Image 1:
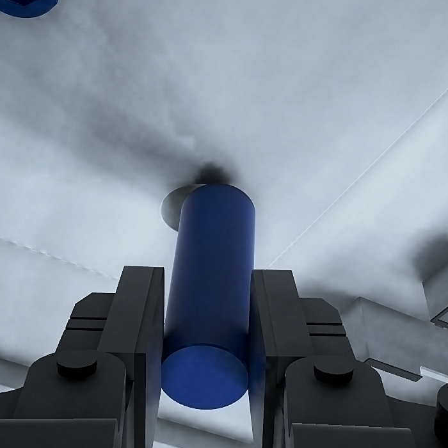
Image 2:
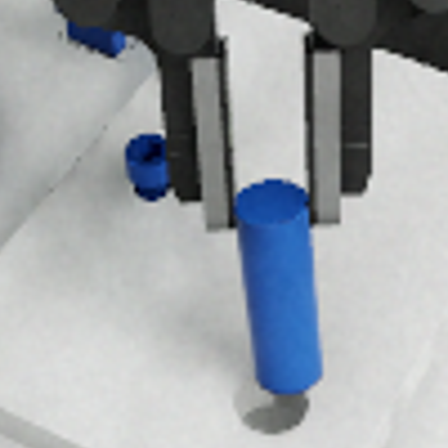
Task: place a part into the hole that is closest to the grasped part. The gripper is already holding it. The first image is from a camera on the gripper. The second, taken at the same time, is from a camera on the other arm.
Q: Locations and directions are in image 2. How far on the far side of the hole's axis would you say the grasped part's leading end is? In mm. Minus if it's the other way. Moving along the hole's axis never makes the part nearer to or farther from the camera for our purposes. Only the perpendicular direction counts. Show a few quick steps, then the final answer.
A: Image 2: leading end at (288, 372), hole at (271, 402)
Image 1: leading end at (218, 212), hole at (199, 211)
Let g be the gap along the axis, d the offset away from image 2's camera, and s the offset to the right in image 2
s ≈ 3.9 mm
In image 2 it looks 6.9 mm out along the axis: 0.55 g + 0.83 d - 0.01 s = 6.9
In image 1 it looks 0.4 mm out along the axis: 0.73 g - 0.68 d + 0.04 s = 0.4
Solving: g = 5.0 mm, d = 5.0 mm
Answer: 5.0
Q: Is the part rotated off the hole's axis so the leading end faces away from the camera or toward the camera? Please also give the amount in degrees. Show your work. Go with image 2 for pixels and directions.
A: If it were straight, the part would be seen about 35° from end-on
It's seen about 47° from end-on
Its tail end leans 47 - 35 = 12° away from the camera, so its leading end points toward the camera
Answer: 12 degrees toward
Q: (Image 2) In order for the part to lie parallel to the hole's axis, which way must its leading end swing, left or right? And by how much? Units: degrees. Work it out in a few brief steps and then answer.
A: Leading end at (288, 372)
30 mm back along its center line: (278, 271)
If it were straight, that would be at (290, 291)
The difference has a component of 12.2 px left
At about 4.67 px/mm, that's 12.2 / 4.67 = 2.6 mm
Its tail end leans asin(2.6 / 30) = 5° that way, so its leading end points right
Answer: 5 degrees left
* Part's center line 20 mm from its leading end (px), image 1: (213, 271)
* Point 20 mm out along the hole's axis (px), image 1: (199, 281)
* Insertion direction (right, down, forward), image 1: [-0.03, -0.72, 0.69]
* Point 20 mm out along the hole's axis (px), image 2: (271, 351)
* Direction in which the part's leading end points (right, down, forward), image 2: [0.09, 0.77, 0.63]
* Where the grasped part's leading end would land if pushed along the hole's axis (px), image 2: (288, 384)
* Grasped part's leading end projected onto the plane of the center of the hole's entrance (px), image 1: (218, 196)
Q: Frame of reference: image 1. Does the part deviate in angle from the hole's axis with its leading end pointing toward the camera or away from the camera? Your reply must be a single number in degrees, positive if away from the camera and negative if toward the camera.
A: 12
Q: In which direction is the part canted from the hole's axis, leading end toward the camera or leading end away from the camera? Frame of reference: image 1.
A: Away
